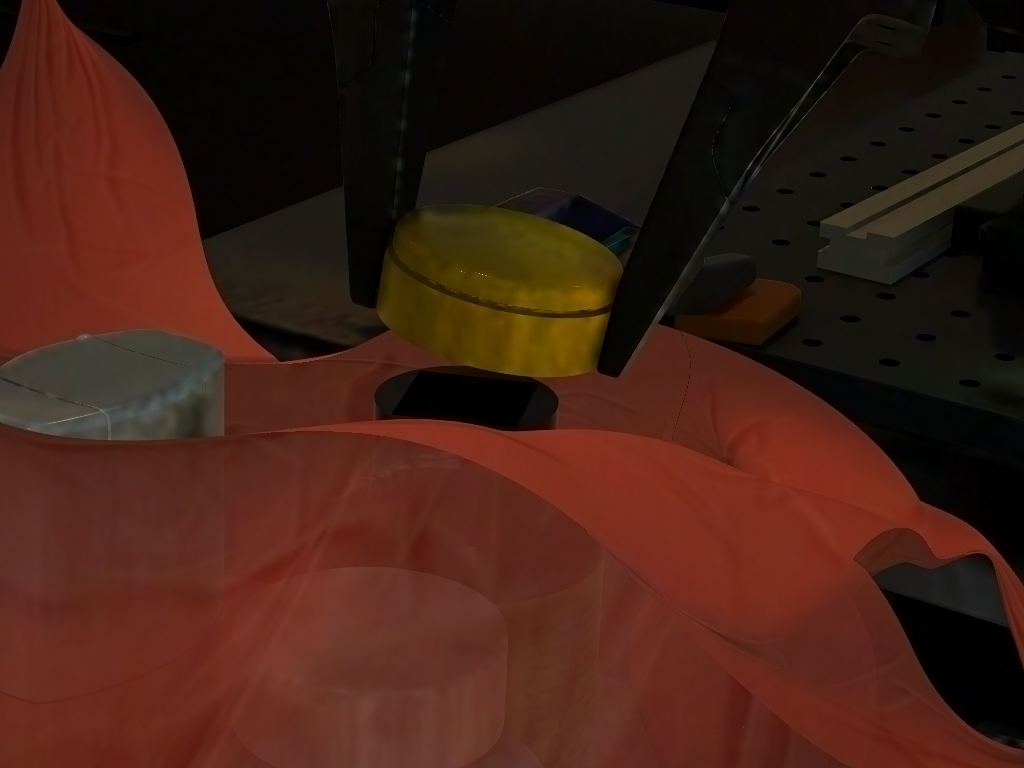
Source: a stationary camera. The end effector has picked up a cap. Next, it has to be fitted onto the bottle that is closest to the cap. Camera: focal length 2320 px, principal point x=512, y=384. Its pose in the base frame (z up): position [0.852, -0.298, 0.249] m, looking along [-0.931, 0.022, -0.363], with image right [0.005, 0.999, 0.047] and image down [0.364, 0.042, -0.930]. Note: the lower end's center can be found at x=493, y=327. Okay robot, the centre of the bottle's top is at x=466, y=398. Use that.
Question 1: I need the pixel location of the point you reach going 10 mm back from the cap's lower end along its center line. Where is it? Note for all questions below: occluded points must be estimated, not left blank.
x=505, y=271
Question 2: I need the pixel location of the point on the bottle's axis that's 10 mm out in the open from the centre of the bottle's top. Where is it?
x=469, y=342
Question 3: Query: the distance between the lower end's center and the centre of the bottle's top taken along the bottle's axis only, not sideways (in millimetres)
13
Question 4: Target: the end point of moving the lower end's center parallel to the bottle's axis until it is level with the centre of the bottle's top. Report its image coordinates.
x=489, y=401
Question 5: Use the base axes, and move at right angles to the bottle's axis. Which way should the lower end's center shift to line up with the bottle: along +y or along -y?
-y
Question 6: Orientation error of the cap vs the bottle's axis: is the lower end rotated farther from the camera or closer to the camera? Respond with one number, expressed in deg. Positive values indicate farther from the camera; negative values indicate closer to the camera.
+1
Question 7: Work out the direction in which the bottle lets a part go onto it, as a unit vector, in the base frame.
[0.00, 0.00, -1.00]
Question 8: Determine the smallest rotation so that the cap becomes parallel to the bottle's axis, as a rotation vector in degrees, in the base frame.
[9, -1, 0]
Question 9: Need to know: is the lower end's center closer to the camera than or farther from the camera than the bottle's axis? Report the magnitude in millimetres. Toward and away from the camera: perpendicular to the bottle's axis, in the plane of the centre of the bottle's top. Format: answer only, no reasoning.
1 mm closer
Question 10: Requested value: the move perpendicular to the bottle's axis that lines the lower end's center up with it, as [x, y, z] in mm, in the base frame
[-1.1, -3.9, 0.0]
